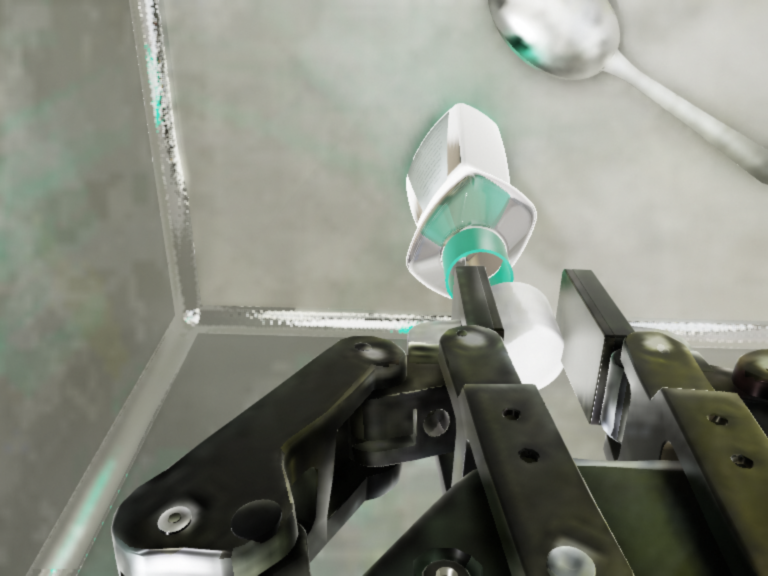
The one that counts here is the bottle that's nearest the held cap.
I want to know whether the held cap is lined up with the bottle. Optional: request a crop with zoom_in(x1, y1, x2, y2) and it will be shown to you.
zoom_in(410, 210, 590, 390)
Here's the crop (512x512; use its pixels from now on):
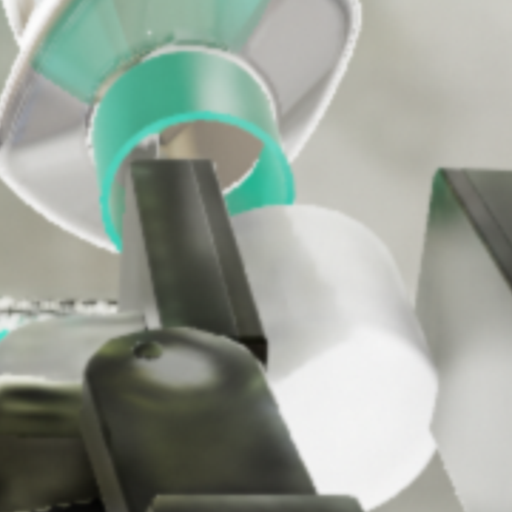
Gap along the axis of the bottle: 21 mm
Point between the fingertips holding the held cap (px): (303, 282)
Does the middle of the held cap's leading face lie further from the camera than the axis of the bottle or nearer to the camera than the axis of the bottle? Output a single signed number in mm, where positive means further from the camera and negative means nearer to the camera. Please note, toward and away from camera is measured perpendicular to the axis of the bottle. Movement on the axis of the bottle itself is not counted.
2
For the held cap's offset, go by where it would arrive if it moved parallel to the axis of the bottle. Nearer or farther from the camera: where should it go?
nearer
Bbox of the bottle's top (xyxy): [101, 112, 294, 282]
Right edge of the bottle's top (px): (294, 175)
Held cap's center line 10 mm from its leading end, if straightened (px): (292, 365)
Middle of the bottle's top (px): (197, 199)
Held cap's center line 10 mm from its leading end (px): (296, 372)
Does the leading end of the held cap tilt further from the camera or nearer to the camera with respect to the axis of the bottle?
Nearer
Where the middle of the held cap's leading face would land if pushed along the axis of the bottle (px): (246, 202)
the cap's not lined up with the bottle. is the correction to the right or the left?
to the left
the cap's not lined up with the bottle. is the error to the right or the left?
to the right
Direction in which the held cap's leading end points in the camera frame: [-0.03, -0.55, 0.83]
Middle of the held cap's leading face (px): (276, 307)
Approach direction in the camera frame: [0.02, -0.48, 0.88]
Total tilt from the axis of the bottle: 5.6°
